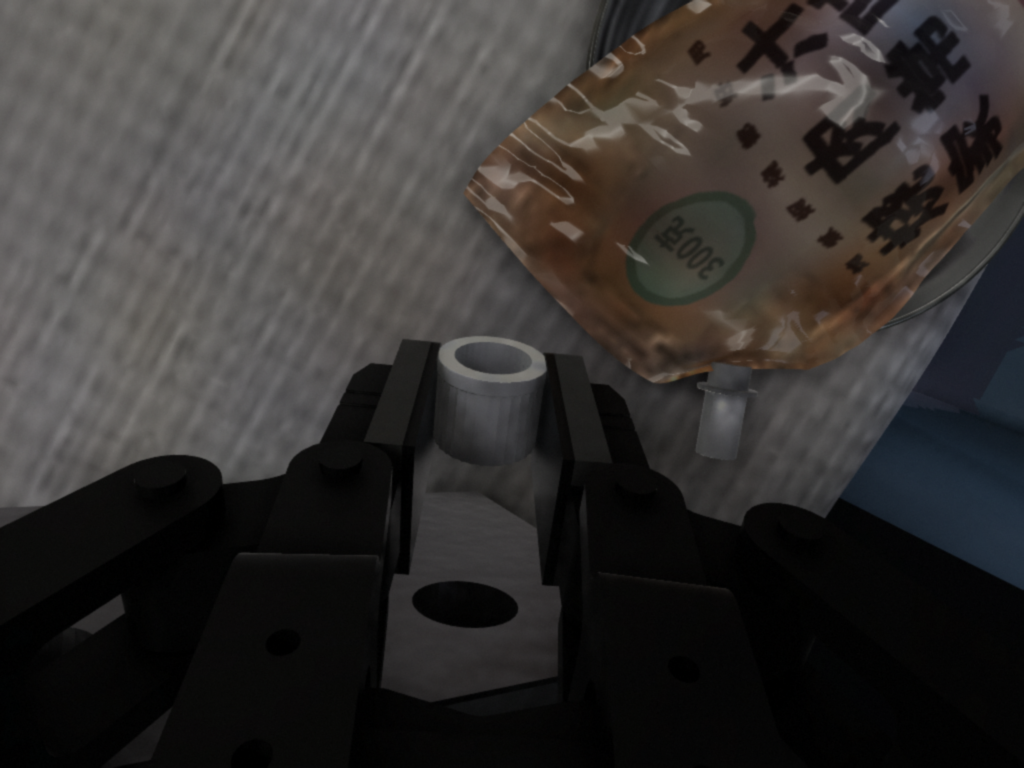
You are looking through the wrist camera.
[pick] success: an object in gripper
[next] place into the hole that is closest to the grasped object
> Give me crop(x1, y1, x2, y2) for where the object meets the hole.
crop(300, 250, 670, 620)
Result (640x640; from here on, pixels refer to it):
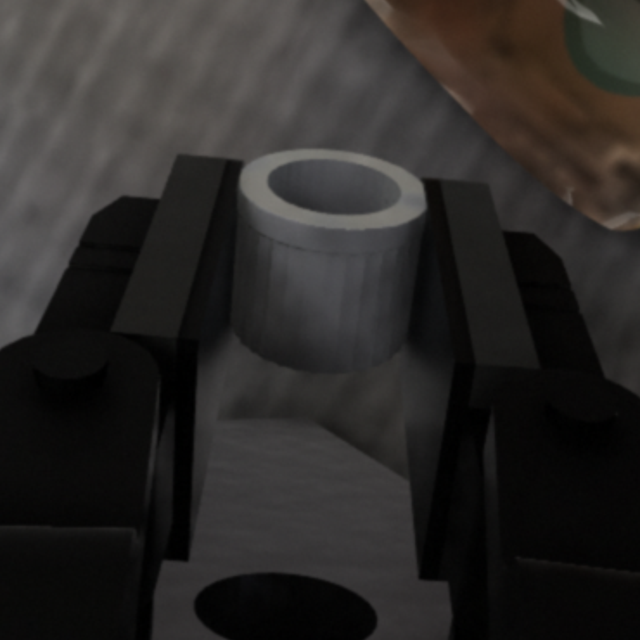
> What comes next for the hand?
Swing the object's tail end 20 degrees away from the camera, pivoting on its leading end. Then guide it straight in.
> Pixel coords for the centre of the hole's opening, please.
(286, 610)
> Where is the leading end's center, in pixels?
(318, 328)
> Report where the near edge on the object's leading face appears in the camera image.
(313, 376)
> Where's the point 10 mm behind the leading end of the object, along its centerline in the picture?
(328, 244)
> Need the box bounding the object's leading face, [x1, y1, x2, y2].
[230, 284, 406, 377]
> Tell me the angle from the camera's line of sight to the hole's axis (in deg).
66
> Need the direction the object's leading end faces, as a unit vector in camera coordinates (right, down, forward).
[-0.11, 0.89, 0.44]
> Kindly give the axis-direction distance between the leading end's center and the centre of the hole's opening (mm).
31
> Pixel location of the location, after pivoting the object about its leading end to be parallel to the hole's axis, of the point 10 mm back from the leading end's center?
(329, 234)
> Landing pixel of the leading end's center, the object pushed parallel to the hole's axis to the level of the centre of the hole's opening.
(286, 610)
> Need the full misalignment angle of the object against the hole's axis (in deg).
20
